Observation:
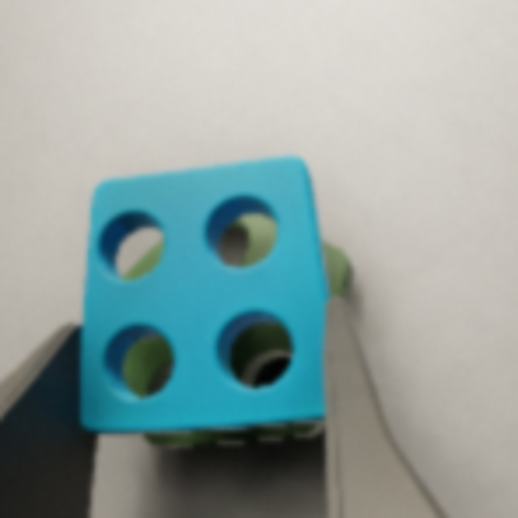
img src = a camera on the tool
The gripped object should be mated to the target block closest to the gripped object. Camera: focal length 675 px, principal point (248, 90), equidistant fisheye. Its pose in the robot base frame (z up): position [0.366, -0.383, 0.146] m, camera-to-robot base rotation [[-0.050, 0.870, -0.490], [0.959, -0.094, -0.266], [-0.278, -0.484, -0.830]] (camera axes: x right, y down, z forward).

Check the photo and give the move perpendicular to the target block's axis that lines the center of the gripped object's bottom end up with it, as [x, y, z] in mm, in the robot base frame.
[1.8, -1.5, 0.0]

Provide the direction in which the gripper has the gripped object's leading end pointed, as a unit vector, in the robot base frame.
[-0.01, -0.07, -1.00]

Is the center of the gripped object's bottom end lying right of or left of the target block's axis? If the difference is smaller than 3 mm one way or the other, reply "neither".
neither

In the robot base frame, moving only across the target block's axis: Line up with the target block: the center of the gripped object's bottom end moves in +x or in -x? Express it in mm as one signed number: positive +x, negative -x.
1.8

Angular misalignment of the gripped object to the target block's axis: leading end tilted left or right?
left

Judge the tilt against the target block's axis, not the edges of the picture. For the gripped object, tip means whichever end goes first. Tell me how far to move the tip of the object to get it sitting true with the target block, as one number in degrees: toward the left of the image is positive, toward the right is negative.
-4°

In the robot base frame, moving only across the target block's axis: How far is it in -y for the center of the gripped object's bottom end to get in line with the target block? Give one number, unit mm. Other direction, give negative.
1.5

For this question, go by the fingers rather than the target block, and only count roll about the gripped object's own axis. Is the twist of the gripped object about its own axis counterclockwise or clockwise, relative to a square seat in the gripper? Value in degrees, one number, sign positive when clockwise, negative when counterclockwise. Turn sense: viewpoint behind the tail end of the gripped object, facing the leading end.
0

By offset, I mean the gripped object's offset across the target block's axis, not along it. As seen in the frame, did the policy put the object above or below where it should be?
Above

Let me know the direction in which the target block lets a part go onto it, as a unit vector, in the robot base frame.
[0.00, 0.00, -1.00]
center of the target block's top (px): (220, 323)
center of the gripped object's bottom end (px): (209, 302)
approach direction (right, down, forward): [0.28, 0.48, 0.83]
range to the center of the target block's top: 12.9 cm
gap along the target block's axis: 11.1 mm
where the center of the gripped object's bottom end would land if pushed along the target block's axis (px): (229, 314)
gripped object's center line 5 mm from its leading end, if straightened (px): (199, 296)
